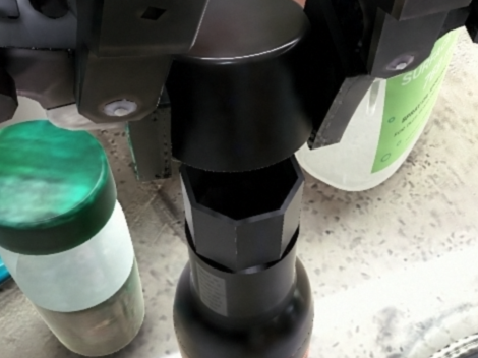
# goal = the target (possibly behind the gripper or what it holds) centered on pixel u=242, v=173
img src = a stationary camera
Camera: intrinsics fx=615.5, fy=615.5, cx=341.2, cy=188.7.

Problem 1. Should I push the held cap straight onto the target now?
No. Tilt the held cap's back end 4° to the right and 14° toward the viewer, pivoting on its bottom. Shift the held cap 5.4 mm toward the viewer. Then slide it straight on.
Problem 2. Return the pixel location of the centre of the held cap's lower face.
[237, 124]
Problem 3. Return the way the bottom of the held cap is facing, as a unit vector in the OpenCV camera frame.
[-0.04, 0.75, 0.66]
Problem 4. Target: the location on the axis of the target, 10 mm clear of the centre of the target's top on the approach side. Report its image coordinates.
[242, 146]
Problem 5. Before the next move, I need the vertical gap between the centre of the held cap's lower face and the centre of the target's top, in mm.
11.1 mm
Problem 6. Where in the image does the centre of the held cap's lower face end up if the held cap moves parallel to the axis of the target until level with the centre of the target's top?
[238, 154]
